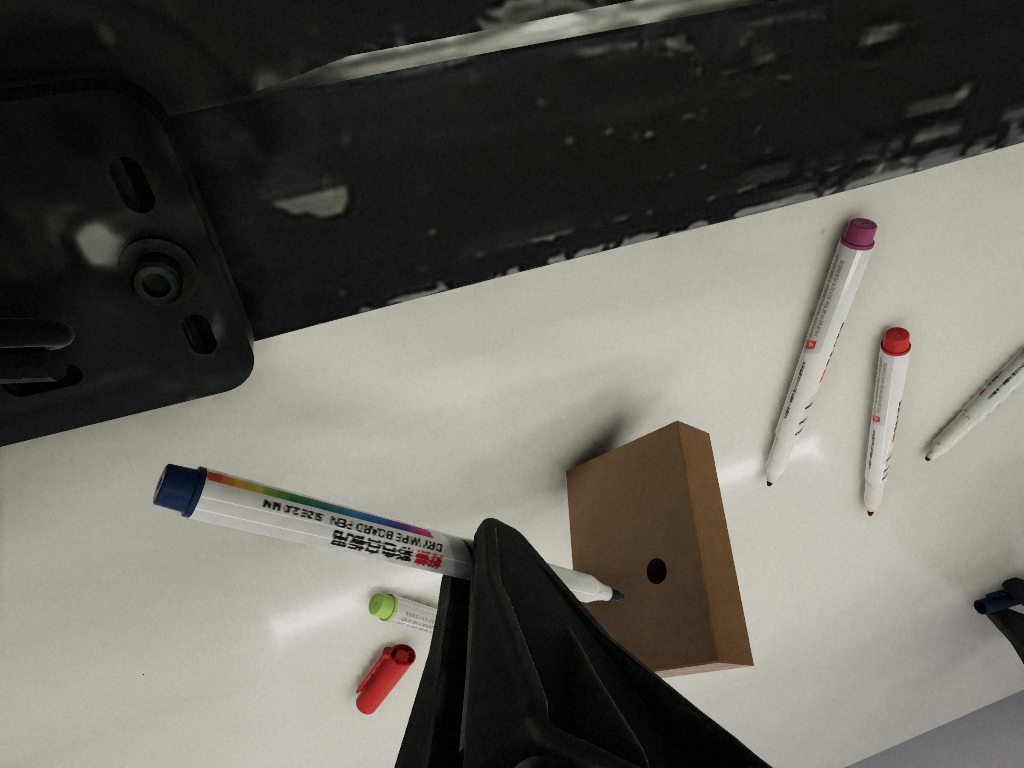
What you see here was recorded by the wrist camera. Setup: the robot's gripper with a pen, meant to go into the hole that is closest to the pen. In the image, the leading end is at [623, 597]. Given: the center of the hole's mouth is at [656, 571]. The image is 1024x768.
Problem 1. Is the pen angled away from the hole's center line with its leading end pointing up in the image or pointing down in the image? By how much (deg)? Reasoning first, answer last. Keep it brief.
Leading end at [623, 597]
50 mm back along its center line: [493, 565]
If it were straight, that would be at [496, 576]
The difference has a component of 10.6 px up in the image
At about 3.83 px/mm, that's 10.6 / 3.83 = 2.8 mm
Its tail end leans asin(2.8 / 50) = 3° that way, so its leading end points down in the image
=> Down, 3°
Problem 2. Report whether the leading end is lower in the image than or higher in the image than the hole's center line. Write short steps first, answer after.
Leading end at [623, 597], hole at [656, 571]
Gap along the axis ≈ 14.2 mm
Pushed straight in, it lands at [653, 602]
Its miss has a component of 31.2 px down in the image
Scale that way ≈ 3.18 px/mm
Offset = 31.2 / 3.18 = 9.8 mm
=> Lower
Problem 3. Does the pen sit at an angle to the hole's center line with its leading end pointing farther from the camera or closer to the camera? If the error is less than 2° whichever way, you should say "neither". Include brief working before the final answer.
If it were straight, the pen would be seen about 43° from end-on
It's seen about 46° from end-on
Its tail end leans 46 - 43 = 3° farther from the camera, so its leading end points closer to the camera
=> Closer
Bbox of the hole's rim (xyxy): [646, 558, 666, 584]
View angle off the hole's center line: 40°
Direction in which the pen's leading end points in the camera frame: [0.80, 0.34, 0.50]
